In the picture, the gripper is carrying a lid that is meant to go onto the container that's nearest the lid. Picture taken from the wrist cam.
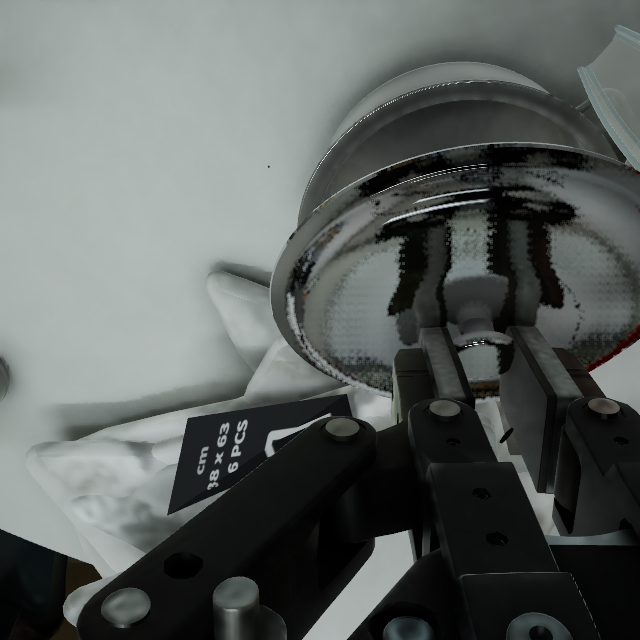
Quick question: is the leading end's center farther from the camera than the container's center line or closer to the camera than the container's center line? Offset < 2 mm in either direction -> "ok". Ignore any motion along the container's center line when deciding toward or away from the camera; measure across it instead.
Closer
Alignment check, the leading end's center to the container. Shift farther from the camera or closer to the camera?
Farther
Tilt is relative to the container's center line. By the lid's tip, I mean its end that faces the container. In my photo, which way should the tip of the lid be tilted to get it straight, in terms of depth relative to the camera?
Away from the camera
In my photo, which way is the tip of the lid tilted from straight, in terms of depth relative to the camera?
Toward the camera
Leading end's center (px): (471,298)
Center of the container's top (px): (459,242)
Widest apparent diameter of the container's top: 337 px
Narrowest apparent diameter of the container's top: 280 px
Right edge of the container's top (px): (630,203)
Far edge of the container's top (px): (484,362)
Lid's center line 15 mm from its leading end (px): (479,350)
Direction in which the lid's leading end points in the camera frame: [0.01, -0.82, 0.58]
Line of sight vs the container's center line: 32.3°
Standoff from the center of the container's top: 49.6 mm
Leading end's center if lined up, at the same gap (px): (480,344)
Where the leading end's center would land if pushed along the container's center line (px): (450,199)
